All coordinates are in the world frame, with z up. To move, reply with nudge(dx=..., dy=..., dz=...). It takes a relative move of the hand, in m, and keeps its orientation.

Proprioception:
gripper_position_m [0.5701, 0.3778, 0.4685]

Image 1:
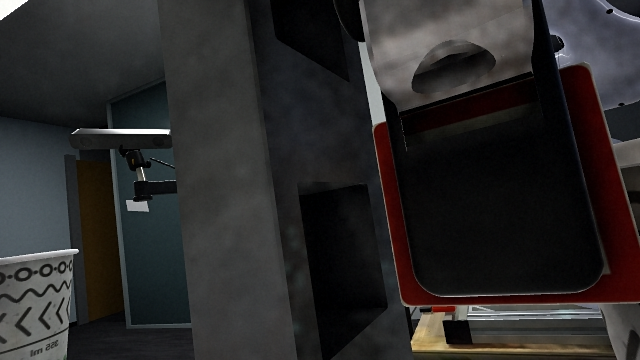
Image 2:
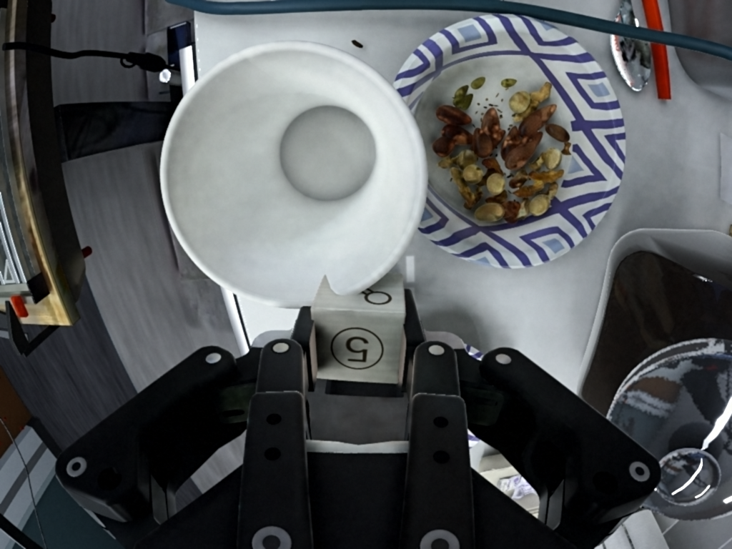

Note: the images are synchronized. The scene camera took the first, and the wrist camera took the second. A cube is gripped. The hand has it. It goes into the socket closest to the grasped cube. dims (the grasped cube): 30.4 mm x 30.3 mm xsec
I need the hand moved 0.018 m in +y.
nudge(dx=0.0000, dy=0.0180, dz=0.0000)
